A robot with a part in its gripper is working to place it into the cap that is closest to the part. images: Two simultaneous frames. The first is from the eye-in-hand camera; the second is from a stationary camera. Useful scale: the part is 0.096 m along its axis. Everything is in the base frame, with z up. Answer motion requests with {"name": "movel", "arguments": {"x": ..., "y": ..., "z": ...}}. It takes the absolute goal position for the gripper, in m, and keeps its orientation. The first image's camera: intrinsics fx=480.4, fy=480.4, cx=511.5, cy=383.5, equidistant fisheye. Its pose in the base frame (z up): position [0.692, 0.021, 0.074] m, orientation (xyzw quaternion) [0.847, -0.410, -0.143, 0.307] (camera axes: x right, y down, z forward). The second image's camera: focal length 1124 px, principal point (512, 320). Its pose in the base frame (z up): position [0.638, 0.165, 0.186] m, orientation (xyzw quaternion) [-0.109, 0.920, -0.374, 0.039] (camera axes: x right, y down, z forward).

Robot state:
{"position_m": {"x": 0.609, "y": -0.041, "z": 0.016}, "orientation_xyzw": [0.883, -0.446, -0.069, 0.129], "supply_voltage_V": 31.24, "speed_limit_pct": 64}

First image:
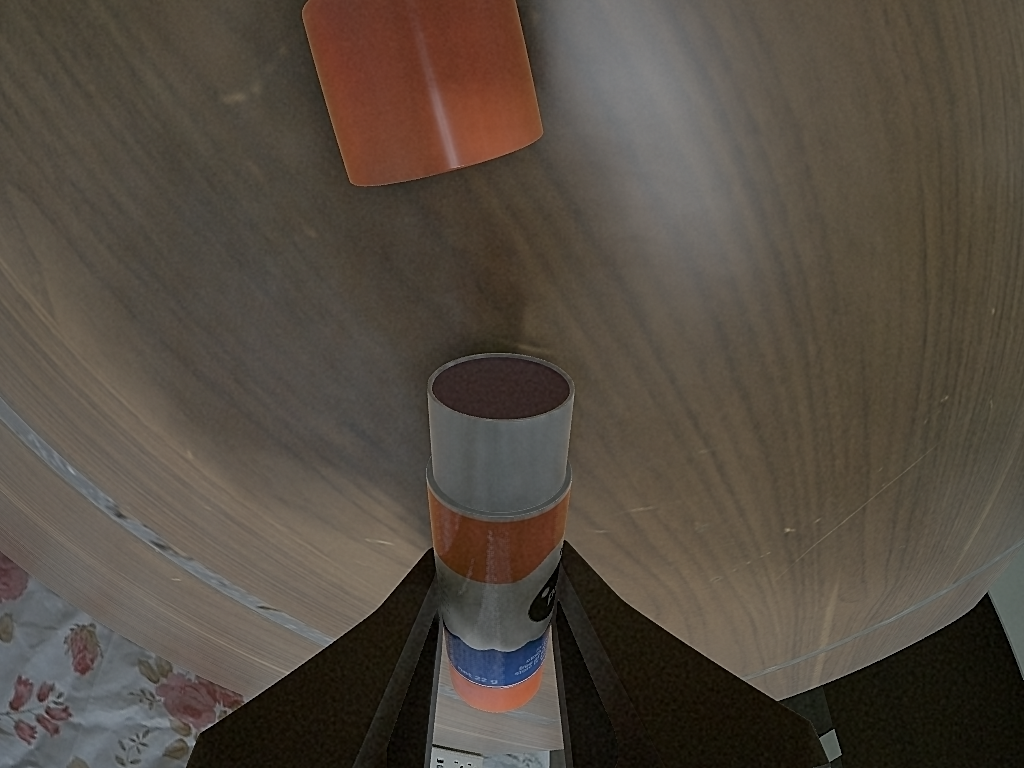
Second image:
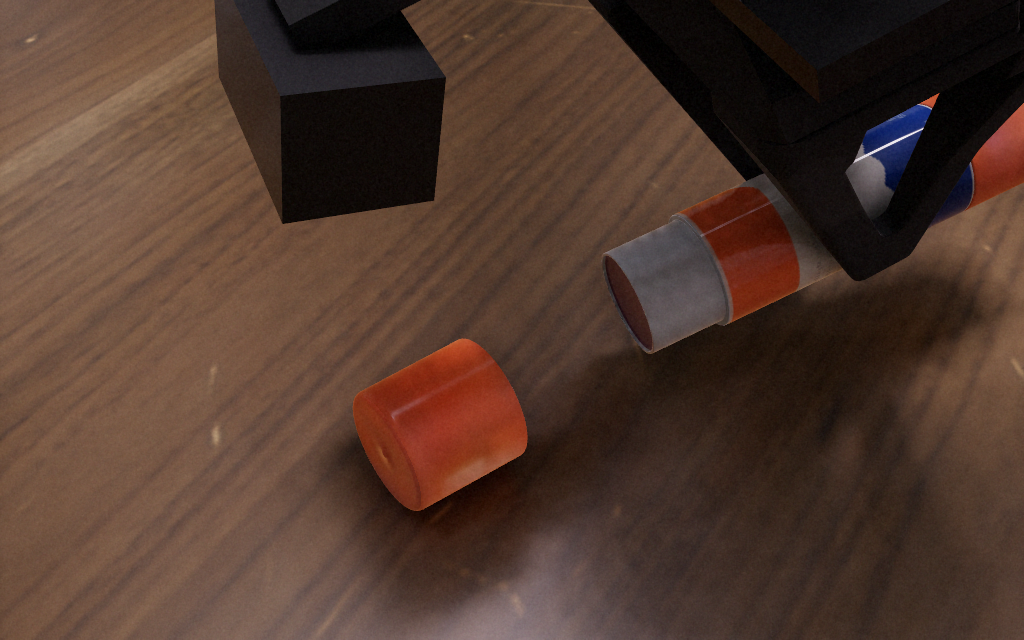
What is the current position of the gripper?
{"x": 0.609, "y": -0.041, "z": 0.016}
